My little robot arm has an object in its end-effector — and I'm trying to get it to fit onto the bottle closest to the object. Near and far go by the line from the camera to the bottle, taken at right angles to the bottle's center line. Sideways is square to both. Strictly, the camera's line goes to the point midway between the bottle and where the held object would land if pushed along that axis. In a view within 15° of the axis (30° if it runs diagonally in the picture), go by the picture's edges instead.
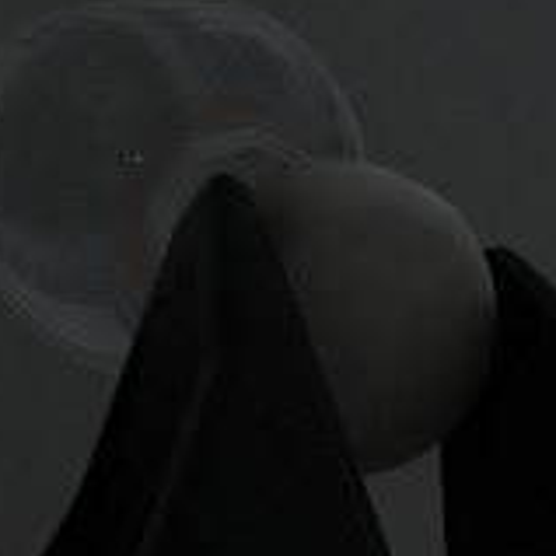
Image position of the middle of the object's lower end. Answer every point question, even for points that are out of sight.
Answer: (327, 299)

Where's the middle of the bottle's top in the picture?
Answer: (253, 222)

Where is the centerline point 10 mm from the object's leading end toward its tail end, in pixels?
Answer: (360, 323)

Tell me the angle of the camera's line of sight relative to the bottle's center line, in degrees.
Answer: 18

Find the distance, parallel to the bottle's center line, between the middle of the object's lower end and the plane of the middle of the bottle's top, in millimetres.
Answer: 33.1 mm

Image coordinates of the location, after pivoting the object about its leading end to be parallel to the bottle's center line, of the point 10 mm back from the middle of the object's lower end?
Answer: (363, 321)

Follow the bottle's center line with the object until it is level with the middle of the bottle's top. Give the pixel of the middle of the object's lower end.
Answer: (239, 245)
